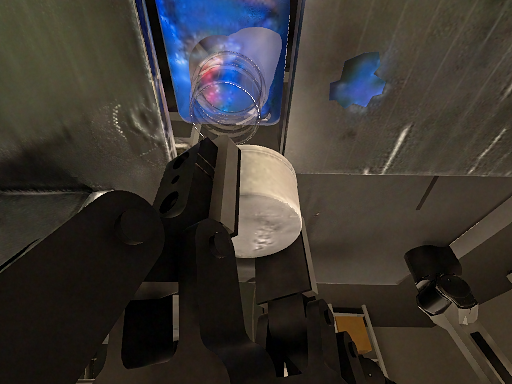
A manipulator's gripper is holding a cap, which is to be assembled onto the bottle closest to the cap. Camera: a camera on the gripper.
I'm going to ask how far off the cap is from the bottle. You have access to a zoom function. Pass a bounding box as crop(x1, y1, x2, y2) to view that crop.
crop(110, 30, 330, 250)
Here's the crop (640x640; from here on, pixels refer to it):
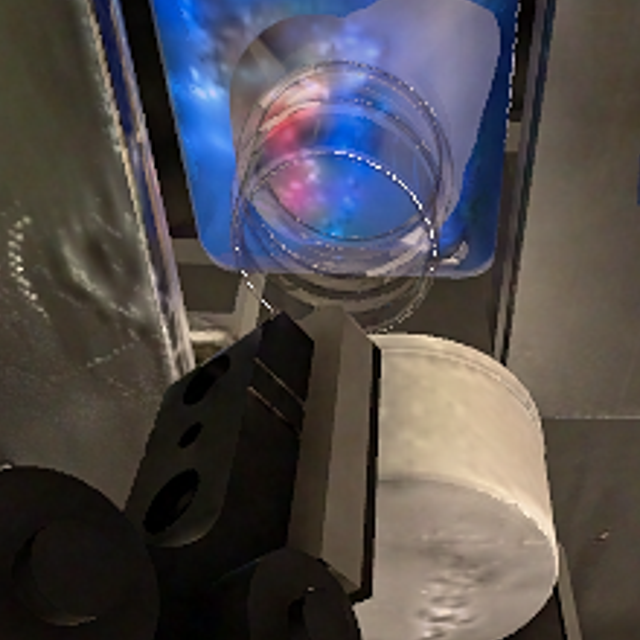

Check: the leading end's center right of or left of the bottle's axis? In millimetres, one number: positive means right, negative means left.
10.2

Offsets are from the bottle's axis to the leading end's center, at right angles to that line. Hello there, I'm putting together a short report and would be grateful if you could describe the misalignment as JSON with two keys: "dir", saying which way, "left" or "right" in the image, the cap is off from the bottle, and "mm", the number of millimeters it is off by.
{"dir": "right", "mm": 10.2}

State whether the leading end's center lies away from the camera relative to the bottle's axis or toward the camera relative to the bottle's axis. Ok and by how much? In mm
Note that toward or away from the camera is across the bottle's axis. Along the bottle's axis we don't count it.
11.4 mm away

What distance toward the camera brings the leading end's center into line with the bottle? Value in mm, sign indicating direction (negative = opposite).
11.4

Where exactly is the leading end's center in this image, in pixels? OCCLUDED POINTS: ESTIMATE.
(397, 449)

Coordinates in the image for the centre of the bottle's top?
(336, 254)

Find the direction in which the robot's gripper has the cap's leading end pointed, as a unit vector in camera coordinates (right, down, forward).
[-0.03, -0.73, 0.68]

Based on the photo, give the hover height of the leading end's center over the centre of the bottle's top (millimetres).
32.2

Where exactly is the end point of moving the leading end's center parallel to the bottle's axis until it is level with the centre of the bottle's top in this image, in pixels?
(396, 317)

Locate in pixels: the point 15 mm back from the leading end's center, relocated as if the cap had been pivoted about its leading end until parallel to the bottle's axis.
(398, 531)

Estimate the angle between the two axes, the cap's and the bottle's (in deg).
0.6
